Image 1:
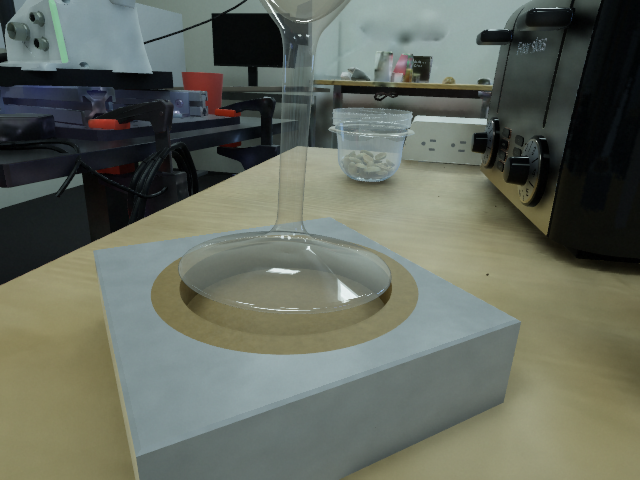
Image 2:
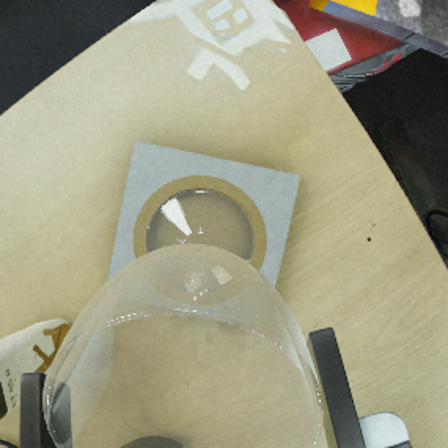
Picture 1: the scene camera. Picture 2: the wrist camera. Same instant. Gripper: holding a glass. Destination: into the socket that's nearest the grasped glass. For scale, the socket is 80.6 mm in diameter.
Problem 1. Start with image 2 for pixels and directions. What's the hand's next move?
Swing the glass's rear end 4 degrees toward the top of the picture, pivoting on its leading end. Then push it straight in.
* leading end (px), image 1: (287, 267)
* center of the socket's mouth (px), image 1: (287, 278)
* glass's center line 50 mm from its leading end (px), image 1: (294, 134)
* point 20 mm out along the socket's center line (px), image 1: (287, 229)
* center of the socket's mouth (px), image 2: (199, 242)
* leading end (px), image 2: (199, 243)
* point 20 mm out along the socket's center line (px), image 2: (198, 247)
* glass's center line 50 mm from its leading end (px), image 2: (197, 264)
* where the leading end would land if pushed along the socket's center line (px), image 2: (199, 242)
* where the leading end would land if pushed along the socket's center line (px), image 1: (286, 278)
